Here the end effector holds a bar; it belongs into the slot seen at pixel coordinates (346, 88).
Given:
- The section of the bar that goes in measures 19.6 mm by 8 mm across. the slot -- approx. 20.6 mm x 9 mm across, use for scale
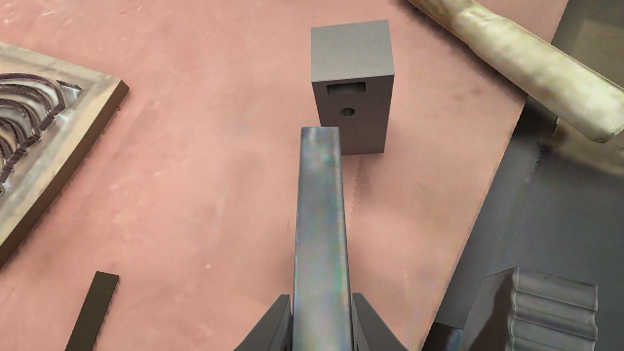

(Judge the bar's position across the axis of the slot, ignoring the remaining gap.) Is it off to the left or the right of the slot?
left

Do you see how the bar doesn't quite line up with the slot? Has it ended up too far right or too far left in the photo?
It's ended up too far left.

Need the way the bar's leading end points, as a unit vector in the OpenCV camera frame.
[0.01, -0.74, 0.68]

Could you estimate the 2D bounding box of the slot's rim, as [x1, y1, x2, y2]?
[325, 81, 365, 95]

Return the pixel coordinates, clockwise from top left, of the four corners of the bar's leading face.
(300, 125), (339, 125), (338, 137), (301, 137)

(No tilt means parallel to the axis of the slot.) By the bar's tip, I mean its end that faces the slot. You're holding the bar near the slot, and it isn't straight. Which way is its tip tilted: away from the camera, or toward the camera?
away

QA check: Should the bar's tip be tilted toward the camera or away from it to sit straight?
The tip should be tilted 20° toward the camera.

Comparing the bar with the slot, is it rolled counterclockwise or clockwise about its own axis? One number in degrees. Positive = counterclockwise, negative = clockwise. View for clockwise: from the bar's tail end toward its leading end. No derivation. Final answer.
-7

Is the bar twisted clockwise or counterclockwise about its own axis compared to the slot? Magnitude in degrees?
Clockwise, 7°

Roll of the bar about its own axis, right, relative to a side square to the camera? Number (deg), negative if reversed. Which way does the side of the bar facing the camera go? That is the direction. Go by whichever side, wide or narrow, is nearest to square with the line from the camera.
1

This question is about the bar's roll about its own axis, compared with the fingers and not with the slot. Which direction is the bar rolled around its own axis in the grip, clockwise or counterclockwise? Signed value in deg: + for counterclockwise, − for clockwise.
-2

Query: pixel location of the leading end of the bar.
(320, 131)

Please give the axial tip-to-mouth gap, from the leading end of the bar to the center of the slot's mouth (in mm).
23.3 mm

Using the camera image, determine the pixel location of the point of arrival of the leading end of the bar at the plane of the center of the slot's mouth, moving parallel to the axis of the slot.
(319, 94)

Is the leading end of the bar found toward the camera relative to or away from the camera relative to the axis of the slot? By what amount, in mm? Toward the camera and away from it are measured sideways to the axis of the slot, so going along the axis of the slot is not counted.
Away, 3.8 mm

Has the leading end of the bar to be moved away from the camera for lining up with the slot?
No

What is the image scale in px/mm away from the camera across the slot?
1.2

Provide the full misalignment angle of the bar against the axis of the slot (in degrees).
20°
